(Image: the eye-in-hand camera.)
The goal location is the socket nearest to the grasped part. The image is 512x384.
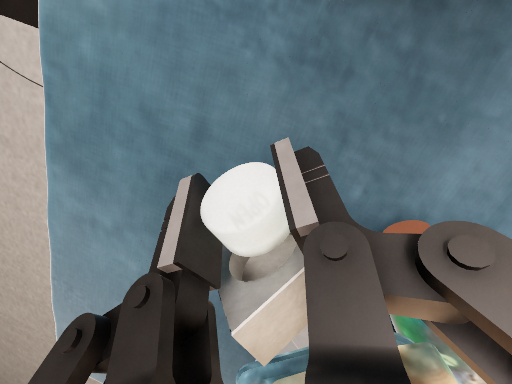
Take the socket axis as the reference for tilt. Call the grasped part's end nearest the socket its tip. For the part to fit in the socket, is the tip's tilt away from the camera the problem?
Yes

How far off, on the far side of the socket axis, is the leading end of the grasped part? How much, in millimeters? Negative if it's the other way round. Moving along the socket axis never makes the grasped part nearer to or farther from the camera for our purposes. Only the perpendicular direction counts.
0

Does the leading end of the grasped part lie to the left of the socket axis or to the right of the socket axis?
right

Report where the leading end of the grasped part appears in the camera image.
(257, 219)

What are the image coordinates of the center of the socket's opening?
(262, 246)

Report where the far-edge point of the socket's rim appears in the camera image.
(251, 230)

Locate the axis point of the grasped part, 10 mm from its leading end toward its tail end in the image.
(245, 203)

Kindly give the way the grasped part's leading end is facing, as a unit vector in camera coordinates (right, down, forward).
[0.40, 0.64, 0.66]

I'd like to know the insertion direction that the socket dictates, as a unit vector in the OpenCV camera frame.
[0.52, 0.77, 0.36]

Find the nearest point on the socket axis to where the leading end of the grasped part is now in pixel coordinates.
(247, 226)

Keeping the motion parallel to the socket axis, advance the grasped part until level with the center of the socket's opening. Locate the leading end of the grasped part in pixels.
(271, 239)
